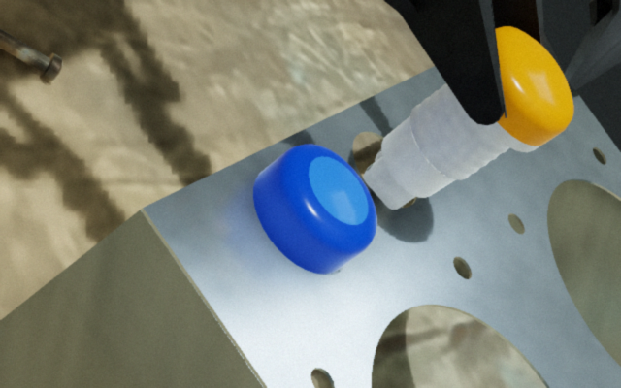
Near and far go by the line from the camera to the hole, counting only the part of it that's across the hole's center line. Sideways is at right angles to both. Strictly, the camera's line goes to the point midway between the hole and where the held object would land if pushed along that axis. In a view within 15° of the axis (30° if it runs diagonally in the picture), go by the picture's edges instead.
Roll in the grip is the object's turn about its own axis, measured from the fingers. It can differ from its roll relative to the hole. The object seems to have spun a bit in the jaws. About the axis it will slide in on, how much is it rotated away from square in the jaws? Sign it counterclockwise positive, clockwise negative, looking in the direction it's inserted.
9.7°

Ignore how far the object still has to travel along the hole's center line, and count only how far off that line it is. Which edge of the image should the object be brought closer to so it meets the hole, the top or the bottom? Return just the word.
top

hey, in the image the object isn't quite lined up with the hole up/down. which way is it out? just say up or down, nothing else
down

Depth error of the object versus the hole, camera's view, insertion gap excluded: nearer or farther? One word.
nearer

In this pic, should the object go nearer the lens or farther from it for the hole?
Farther

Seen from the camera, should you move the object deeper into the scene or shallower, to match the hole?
Deeper
